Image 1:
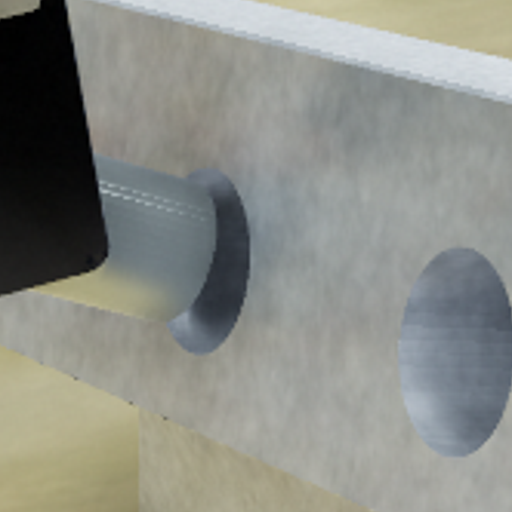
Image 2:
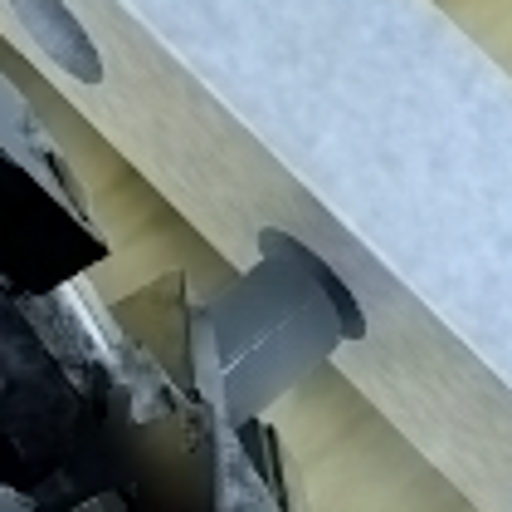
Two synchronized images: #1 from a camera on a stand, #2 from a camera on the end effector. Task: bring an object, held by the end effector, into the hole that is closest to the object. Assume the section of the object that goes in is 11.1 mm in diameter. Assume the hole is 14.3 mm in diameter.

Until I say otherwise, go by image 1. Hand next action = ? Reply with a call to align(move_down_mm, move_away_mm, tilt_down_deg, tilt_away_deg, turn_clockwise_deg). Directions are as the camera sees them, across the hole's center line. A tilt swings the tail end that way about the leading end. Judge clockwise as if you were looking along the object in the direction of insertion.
align(0.4, 0.7, 11, -3, 0)
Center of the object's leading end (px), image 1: (183, 254)
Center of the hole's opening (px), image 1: (202, 260)
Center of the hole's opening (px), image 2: (310, 284)
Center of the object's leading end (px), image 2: (301, 302)
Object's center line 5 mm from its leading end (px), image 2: (265, 331)
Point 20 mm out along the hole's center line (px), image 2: (165, 427)
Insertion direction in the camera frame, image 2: [0.69, -0.66, 0.30]
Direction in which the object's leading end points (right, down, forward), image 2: [0.70, -0.55, 0.46]
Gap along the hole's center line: 2.1 mm
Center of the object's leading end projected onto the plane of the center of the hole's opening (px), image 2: (316, 287)
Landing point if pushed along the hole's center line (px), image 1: (207, 255)
